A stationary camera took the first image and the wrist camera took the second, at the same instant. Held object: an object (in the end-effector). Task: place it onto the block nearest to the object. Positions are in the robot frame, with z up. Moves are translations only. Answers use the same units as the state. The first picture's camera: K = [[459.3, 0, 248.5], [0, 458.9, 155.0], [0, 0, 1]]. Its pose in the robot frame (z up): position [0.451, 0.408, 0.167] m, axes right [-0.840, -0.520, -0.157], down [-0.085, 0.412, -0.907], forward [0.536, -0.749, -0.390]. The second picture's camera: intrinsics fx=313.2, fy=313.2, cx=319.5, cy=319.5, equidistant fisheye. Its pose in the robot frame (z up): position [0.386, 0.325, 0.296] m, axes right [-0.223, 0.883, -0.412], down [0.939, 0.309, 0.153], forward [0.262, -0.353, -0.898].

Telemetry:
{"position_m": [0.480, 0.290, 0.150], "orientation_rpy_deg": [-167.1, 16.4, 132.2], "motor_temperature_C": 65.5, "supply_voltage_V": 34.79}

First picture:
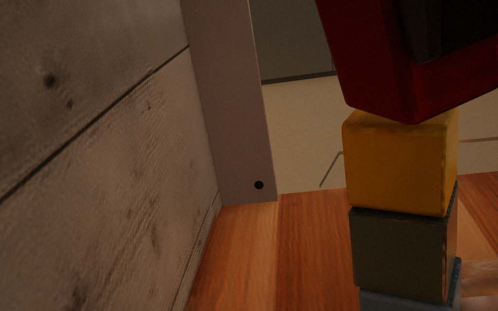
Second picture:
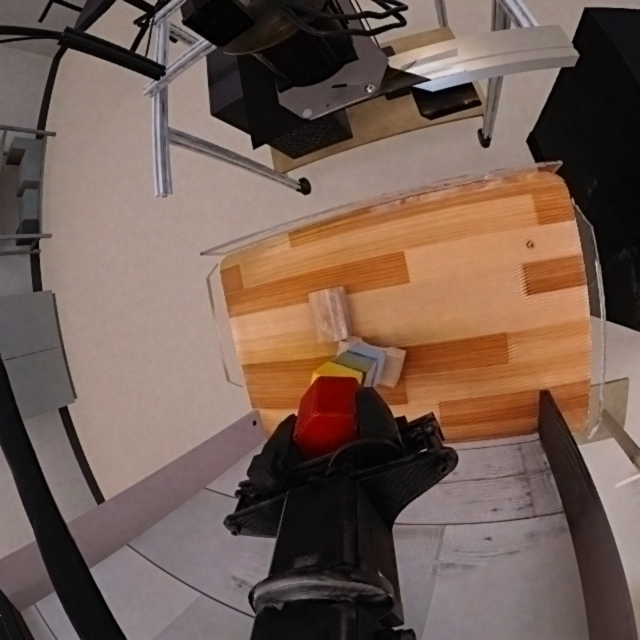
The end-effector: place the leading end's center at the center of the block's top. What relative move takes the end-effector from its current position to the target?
[0.008, -0.011, -0.014]

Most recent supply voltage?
34.79 V

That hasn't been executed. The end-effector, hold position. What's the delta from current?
[0.000, 0.000, 0.000]
